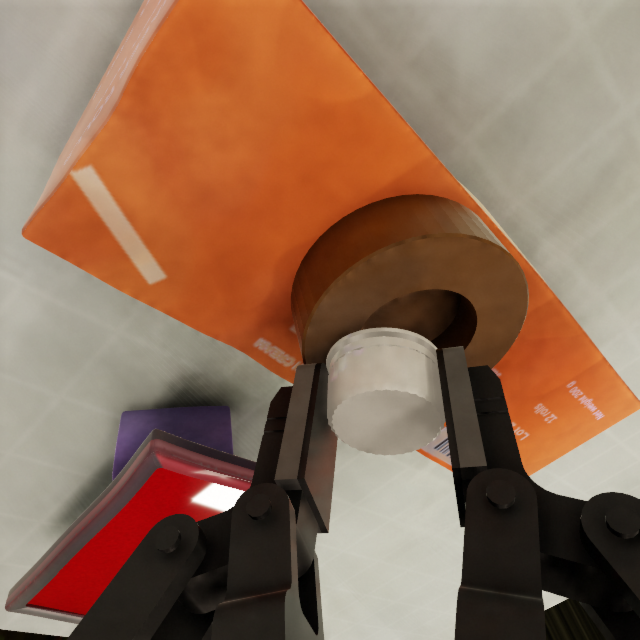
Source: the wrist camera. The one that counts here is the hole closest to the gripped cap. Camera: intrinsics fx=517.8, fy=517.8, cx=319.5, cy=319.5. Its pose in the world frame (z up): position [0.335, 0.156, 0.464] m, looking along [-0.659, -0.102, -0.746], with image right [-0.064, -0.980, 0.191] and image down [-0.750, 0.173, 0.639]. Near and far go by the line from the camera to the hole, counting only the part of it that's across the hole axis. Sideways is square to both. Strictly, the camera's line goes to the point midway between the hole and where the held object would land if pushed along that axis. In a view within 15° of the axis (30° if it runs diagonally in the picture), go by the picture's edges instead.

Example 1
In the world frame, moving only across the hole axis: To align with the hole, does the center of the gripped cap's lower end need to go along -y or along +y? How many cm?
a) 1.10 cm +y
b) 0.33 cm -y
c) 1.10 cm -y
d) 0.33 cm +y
c
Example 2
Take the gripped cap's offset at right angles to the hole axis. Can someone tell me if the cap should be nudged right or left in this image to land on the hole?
It should be nudged right.
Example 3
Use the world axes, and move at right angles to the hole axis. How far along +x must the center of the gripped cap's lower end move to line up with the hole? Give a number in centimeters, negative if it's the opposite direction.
0.46
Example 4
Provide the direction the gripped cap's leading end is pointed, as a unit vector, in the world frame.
[-0.01, -0.27, -0.96]
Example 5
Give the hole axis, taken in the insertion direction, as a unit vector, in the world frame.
[0.00, 0.00, -1.00]
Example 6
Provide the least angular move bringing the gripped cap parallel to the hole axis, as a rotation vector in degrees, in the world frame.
[16, -1, 0]
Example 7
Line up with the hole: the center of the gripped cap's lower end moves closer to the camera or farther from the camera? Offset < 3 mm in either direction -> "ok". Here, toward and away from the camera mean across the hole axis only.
ok
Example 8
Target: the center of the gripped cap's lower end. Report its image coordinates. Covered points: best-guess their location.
(383, 367)
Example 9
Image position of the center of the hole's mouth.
(417, 336)
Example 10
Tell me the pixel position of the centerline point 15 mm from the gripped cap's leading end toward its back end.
(384, 410)
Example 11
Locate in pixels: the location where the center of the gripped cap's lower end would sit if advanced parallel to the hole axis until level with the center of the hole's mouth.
(378, 355)
